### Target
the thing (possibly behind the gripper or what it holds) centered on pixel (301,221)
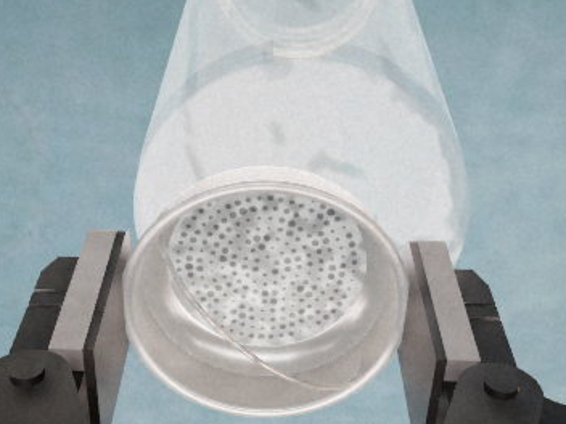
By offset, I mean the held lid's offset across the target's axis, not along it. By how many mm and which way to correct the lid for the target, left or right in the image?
6.6 mm right
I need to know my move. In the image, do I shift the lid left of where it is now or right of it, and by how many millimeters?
Right of it, 6.6 mm
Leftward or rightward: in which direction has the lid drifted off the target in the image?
Leftward
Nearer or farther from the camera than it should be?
farther
